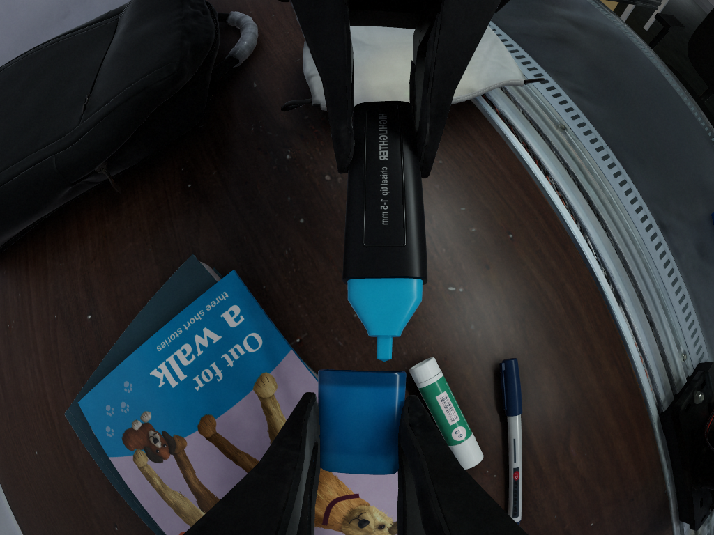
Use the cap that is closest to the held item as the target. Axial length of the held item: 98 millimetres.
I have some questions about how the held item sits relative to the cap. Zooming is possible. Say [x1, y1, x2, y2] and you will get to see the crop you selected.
[260, 190, 490, 420]
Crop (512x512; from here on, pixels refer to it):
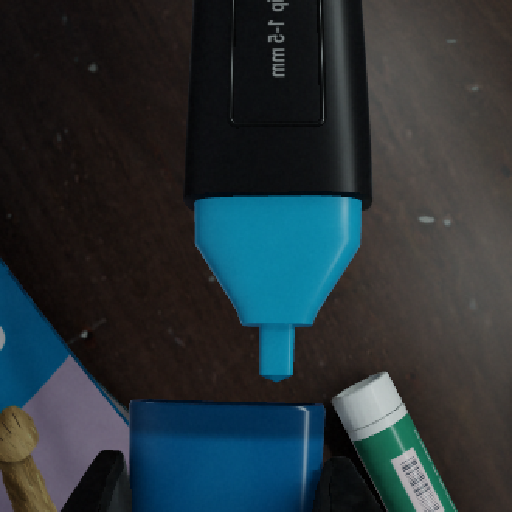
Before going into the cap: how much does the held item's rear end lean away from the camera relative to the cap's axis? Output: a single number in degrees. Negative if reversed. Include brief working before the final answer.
If it were straight, the held item would be seen about 90° from end-on
It's seen about 90° from end-on
Its rear end leans 90 - 90 = 0°
=> 0
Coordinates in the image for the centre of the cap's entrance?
[227, 403]
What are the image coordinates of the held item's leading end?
[276, 382]
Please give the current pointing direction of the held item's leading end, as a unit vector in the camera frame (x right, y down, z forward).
[-0.03, 0.96, -0.28]
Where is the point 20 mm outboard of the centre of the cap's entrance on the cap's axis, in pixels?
[231, 263]
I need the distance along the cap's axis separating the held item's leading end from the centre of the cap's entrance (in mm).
3.1 mm
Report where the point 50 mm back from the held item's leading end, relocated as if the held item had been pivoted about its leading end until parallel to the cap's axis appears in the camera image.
[278, 48]
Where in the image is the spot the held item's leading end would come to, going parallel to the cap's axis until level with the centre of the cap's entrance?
[275, 404]
